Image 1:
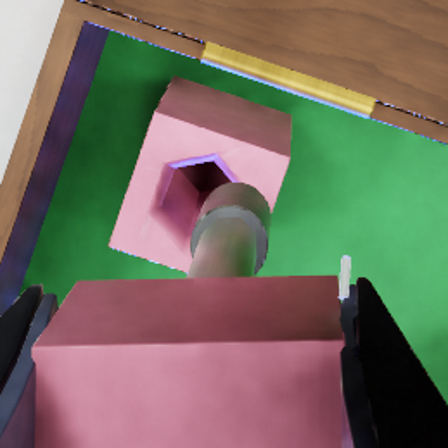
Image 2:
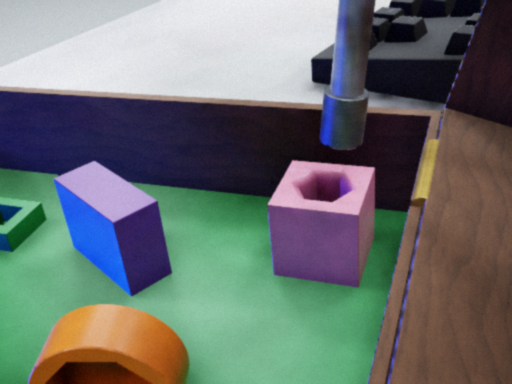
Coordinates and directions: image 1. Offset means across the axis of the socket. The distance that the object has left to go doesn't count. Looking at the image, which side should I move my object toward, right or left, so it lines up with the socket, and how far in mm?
Left, 6.6 mm
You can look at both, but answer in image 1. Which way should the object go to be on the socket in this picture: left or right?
left
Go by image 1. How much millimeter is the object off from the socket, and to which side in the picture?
6.6 mm to the right
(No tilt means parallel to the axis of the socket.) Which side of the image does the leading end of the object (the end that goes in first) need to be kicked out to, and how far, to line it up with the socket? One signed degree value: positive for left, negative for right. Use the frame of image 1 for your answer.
1.7°
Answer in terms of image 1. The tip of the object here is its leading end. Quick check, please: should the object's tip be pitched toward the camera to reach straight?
Yes
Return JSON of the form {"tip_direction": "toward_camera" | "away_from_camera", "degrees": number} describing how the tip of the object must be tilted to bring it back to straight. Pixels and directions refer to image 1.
{"tip_direction": "toward_camera", "degrees": 6.7}
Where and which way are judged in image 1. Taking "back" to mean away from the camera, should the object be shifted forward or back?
back
